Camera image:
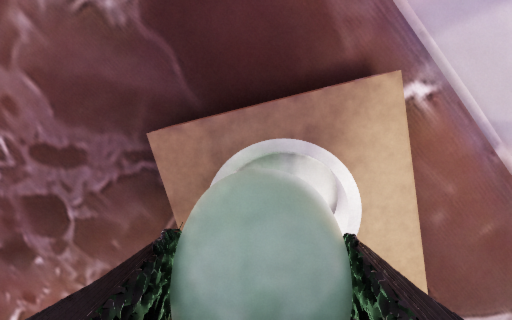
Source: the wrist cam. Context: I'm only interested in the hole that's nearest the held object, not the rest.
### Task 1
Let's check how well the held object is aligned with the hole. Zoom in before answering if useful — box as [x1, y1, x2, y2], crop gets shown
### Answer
[140, 40, 410, 310]
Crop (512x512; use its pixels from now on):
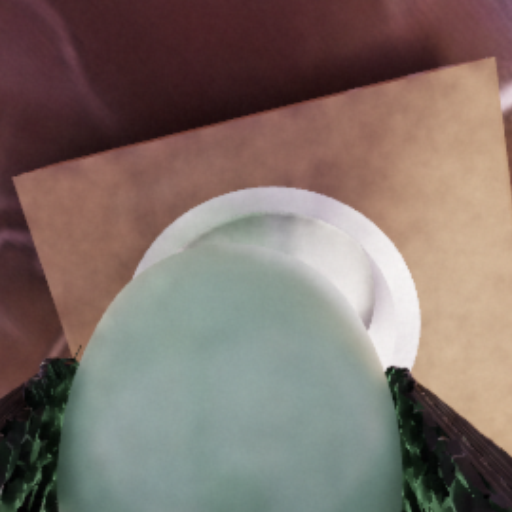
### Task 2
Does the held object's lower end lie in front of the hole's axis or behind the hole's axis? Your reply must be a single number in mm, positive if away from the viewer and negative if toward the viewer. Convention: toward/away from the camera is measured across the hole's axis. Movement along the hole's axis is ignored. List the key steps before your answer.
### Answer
Leading end at (230, 384), hole at (270, 332)
Gap along the axis ≈ 27.9 mm
Pushed straight in, it lands at (232, 328)
Its miss has a component of 5.5 px toward the viewer
Scale that way ≈ 3.51 px/mm
Offset = 5.5 / 3.51 = 1.6 mm
Final answer: -1.6
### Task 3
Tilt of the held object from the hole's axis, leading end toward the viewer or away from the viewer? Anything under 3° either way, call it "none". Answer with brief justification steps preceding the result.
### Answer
If it were straight, the held object would be seen about 31° from end-on
It's seen about 26° from end-on
Its rear end leans 31 - 26 = 5° toward the viewer, so its leading end points away from the viewer
Final answer: Away
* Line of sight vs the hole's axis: 25°
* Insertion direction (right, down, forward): [0.04, -0.23, 0.97]
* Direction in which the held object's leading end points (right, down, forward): [0.03, -0.15, 0.99]
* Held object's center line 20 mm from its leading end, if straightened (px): (228, 446)
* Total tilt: 5°
